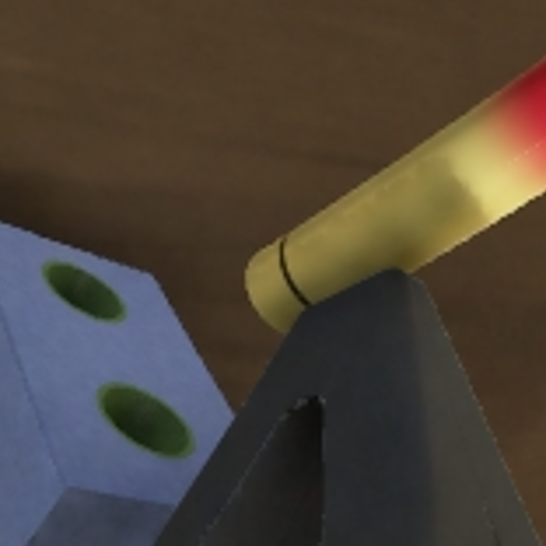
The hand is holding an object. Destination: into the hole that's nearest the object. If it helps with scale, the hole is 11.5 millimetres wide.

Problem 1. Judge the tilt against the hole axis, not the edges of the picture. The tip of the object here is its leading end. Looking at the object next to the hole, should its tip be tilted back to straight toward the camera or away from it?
Its tip should be tilted back toward the camera.
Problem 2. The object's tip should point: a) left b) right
b
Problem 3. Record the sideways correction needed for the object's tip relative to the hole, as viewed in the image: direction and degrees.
Right, 18°
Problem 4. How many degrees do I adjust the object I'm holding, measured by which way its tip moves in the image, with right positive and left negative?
18°
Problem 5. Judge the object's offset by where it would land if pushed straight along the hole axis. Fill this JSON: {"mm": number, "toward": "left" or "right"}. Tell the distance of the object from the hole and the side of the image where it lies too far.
{"mm": 3.8, "toward": "right"}
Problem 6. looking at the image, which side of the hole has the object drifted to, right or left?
right
